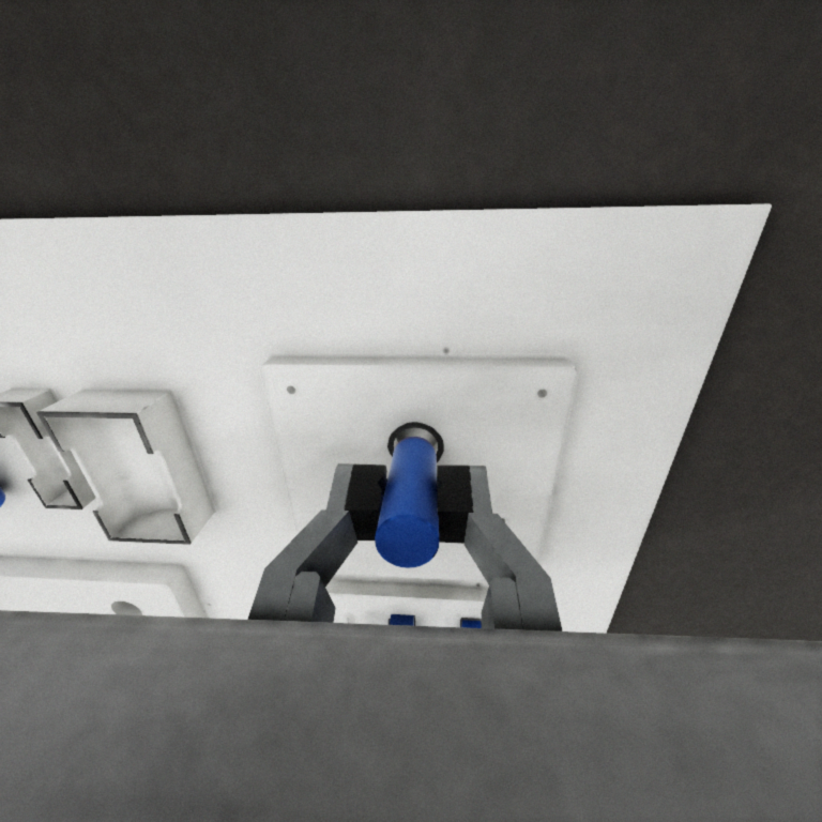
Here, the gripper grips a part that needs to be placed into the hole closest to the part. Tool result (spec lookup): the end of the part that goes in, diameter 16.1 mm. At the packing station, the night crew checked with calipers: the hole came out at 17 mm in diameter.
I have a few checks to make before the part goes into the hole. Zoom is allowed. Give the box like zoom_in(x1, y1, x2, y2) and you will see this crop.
zoom_in(290, 400, 520, 630)
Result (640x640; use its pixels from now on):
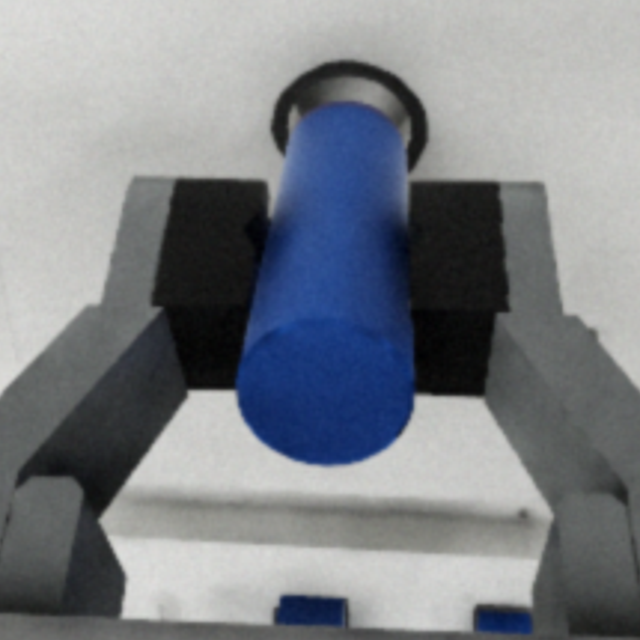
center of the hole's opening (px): (349, 129)
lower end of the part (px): (346, 153)
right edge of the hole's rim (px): (410, 135)
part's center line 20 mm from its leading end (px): (339, 229)
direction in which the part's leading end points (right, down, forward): [0.05, -0.33, 0.94]
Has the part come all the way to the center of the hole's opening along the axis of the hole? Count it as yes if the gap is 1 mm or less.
no
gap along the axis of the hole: 6 mm
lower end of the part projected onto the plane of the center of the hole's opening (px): (349, 128)
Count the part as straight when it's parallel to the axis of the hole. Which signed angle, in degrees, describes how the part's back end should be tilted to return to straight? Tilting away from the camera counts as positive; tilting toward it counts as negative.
+9°
